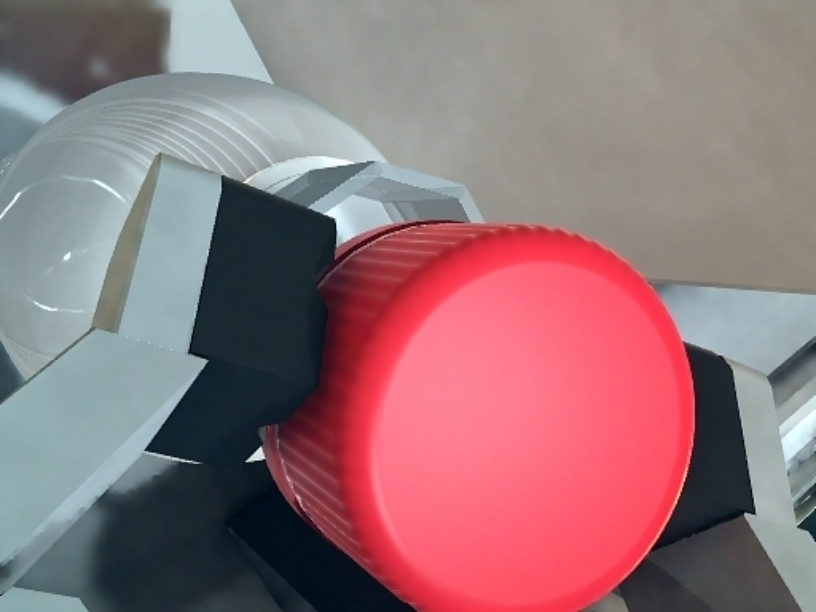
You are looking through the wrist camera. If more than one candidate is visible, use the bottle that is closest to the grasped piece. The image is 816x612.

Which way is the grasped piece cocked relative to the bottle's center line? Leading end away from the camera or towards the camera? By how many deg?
4° away
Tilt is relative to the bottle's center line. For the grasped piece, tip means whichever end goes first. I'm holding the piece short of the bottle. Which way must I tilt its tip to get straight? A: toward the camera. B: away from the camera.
A
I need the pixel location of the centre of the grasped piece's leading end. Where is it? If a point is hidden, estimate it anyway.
(420, 390)
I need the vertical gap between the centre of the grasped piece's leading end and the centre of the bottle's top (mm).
5
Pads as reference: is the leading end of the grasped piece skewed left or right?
left
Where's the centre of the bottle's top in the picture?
(398, 295)
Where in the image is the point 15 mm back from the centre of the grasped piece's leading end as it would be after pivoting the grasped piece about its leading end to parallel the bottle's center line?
(509, 419)
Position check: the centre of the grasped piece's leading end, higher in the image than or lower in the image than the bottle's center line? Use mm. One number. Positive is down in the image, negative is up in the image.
8
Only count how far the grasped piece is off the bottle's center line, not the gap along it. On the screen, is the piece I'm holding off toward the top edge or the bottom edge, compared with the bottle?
bottom
